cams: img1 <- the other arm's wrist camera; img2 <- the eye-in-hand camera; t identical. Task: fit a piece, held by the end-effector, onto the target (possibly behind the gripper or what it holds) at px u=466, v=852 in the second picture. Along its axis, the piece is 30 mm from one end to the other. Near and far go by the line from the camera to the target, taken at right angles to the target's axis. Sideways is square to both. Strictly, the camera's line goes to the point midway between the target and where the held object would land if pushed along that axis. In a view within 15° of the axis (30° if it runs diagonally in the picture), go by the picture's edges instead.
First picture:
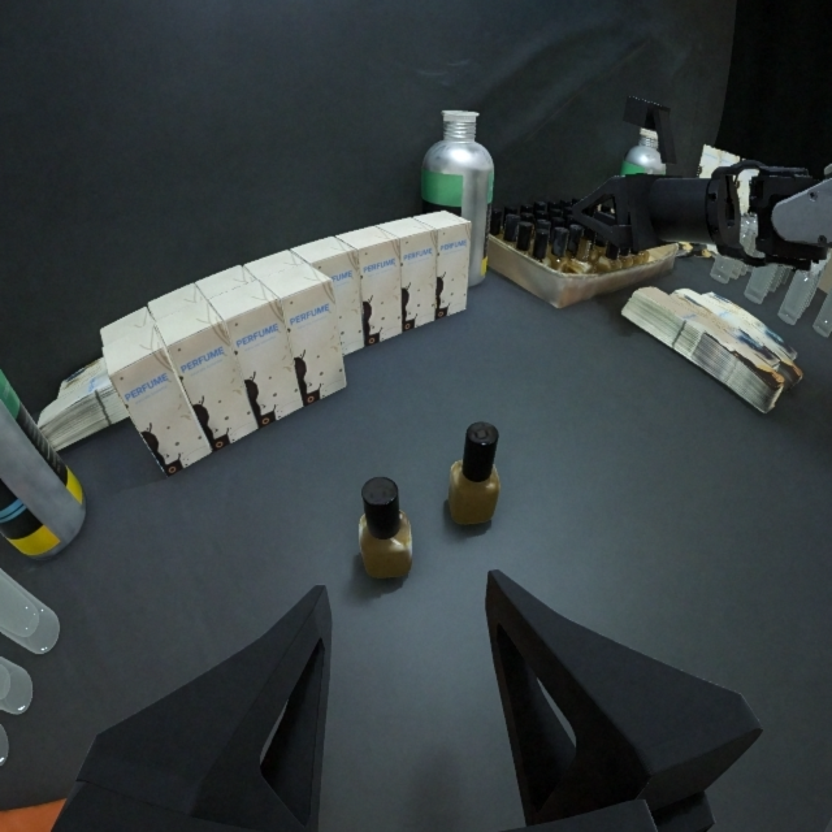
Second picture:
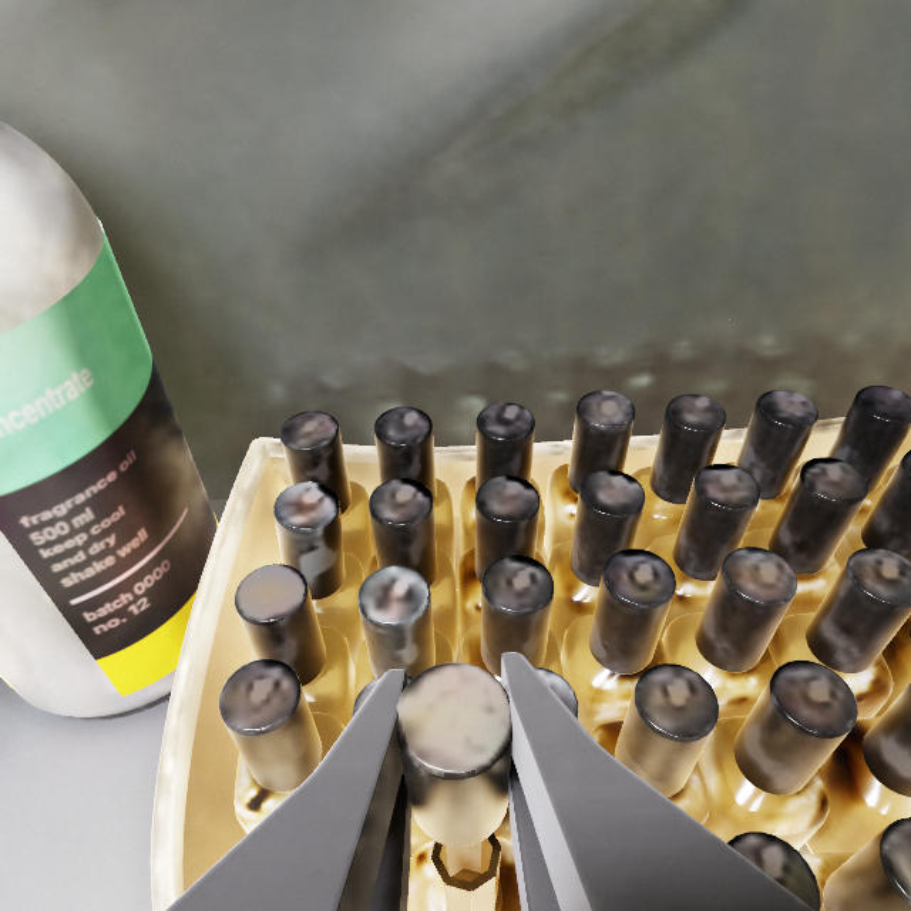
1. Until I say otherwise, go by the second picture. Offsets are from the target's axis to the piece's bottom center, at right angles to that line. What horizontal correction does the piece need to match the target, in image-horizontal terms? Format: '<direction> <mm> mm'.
right 0.8 mm
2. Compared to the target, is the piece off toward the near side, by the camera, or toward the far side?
Toward the far side, 4.4 mm.
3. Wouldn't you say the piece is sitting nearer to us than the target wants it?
No
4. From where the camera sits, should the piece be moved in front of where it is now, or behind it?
in front
